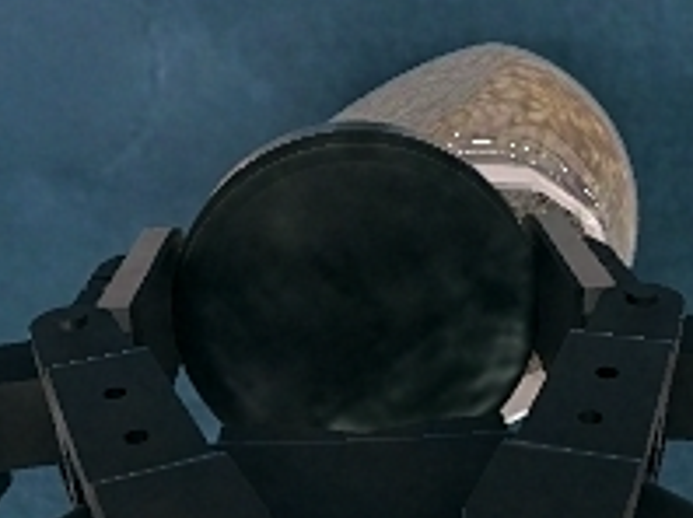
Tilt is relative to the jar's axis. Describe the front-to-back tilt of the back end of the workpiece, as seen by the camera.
Leaning toward the camera
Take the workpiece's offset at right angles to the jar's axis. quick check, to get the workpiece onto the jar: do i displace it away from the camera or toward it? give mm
away from the camera, 17.9 mm
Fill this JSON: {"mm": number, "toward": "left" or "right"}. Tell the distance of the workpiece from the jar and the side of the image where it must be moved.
{"mm": 23.2, "toward": "right"}
